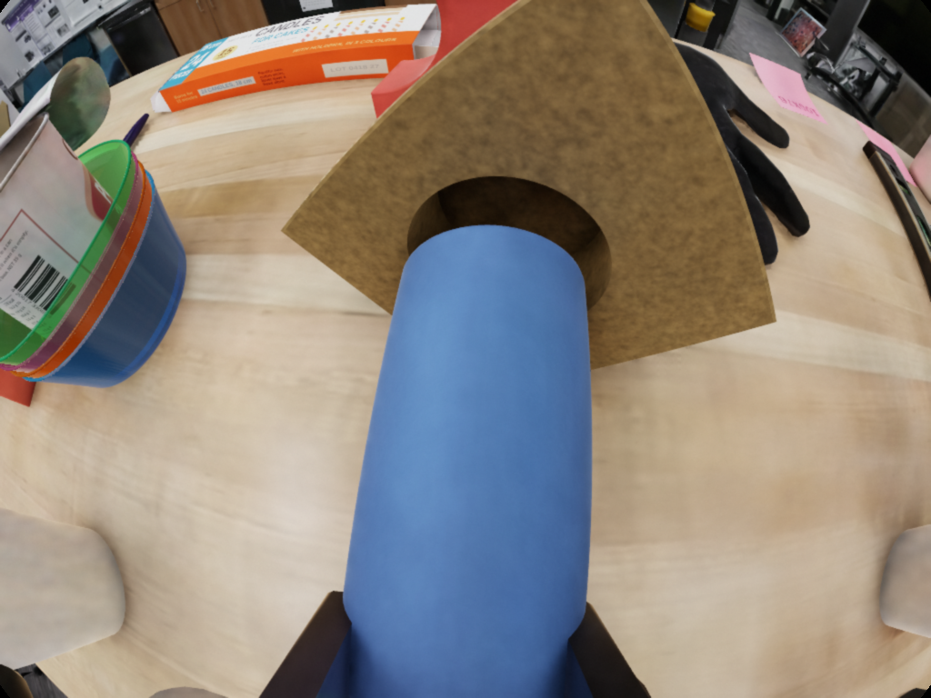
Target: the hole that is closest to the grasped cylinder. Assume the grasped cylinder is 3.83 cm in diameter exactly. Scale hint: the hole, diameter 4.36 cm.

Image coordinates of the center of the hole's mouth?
(506, 265)
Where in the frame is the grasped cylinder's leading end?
(493, 287)
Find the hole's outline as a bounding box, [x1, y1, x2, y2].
[407, 176, 611, 328]
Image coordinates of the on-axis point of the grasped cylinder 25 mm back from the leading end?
(484, 399)
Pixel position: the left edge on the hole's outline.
(407, 243)
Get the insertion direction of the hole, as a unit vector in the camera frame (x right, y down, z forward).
[0.22, -0.82, 0.53]
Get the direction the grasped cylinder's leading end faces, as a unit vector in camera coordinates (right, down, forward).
[0.10, -0.88, 0.46]
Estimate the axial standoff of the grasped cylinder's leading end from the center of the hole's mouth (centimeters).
0.38
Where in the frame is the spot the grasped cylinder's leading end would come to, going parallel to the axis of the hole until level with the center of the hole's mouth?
(496, 275)
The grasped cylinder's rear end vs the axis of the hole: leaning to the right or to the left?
Right
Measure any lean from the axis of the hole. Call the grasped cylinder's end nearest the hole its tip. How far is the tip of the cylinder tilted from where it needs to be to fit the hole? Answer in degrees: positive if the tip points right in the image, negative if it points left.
-8°
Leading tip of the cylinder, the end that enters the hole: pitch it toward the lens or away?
Away
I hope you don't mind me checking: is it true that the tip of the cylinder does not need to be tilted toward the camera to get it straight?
Yes
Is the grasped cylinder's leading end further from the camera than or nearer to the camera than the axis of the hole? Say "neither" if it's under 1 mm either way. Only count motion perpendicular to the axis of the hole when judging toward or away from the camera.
Further
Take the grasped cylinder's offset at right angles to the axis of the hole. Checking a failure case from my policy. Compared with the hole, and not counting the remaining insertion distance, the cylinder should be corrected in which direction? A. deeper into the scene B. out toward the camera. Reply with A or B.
B
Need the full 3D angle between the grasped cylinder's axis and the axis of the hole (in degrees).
9
